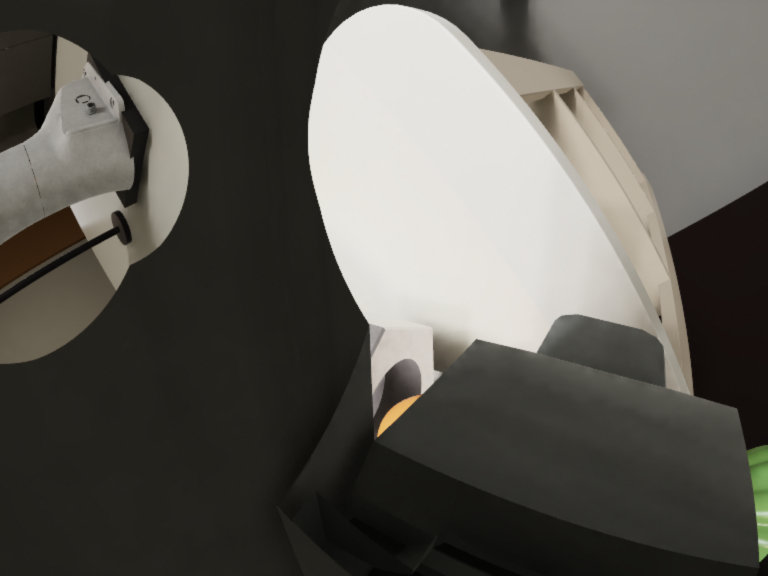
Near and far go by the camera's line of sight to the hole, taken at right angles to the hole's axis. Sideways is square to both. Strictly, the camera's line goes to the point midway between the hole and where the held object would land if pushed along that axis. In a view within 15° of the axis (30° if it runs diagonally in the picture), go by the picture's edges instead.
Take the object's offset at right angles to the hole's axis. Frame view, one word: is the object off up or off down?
down

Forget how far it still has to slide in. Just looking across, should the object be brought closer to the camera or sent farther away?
farther away
